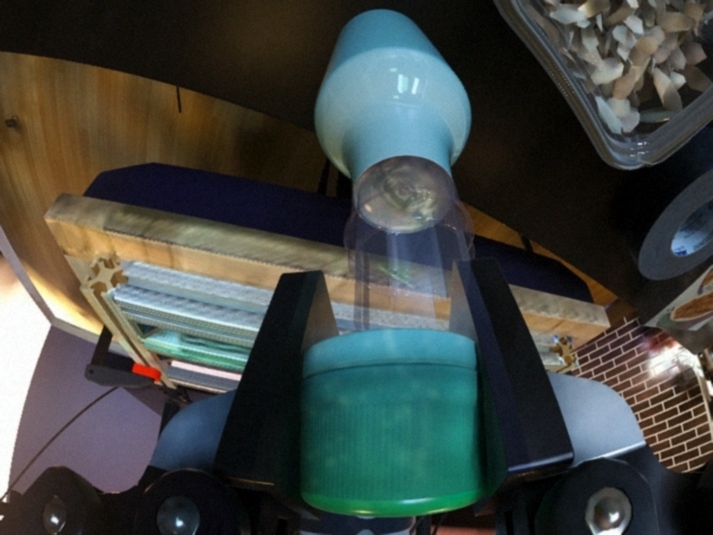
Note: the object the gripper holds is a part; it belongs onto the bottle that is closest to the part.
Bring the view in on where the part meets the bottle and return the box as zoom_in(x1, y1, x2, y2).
zoom_in(200, 135, 600, 535)
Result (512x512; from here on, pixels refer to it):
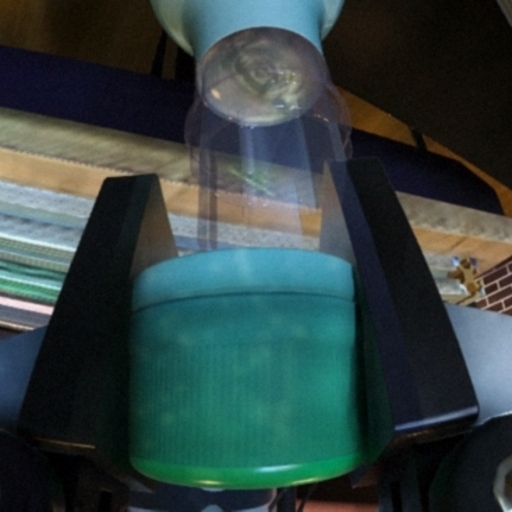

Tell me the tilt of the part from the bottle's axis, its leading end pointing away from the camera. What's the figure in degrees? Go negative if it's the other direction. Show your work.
If it were straight, the part would be seen about 69° from end-on
It's seen about 73° from end-on
Its rear end leans 73 - 69 = 4° away from the camera, so its leading end points towards the camera
So: -4

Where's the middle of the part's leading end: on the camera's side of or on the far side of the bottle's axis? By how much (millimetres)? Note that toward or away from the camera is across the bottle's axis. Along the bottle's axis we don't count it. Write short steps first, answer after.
Leading end at [245, 289], bottle at [279, 250]
Gap along the axis ≈ 5.5 mm
Pushed straight on, it lands at [244, 246]
Its miss has a component of 6.4 px towards the camera
Scale that way ≈ 3.67 px/mm
Offset = 6.4 / 3.67 = 1.7 mm
So: camera's side, 1.7 mm
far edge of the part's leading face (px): [250, 314]
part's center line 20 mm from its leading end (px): [249, 466]
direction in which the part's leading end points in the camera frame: [0.01, -0.83, 0.55]
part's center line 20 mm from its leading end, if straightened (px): [248, 467]
